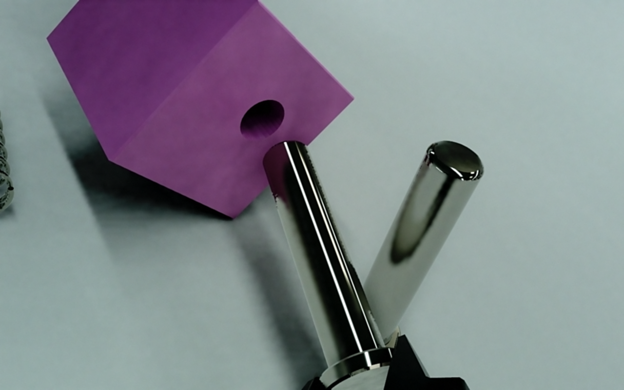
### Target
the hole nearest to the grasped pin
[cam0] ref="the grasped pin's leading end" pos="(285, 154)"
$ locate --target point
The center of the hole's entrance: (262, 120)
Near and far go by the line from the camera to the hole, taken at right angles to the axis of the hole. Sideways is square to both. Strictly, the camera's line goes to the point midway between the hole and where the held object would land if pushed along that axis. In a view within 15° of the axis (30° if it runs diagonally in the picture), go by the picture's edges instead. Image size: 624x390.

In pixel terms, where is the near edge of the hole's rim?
(251, 106)

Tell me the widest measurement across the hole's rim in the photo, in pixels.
50

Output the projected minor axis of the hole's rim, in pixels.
34

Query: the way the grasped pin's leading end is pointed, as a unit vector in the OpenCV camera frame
[-0.29, -0.78, 0.56]

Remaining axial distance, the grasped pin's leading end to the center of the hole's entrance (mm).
11.0 mm

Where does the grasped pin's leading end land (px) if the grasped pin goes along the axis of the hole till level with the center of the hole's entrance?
(263, 127)

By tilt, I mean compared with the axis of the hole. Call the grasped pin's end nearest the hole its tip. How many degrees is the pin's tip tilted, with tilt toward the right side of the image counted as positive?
14°

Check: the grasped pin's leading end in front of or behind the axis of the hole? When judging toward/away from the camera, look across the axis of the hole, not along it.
behind
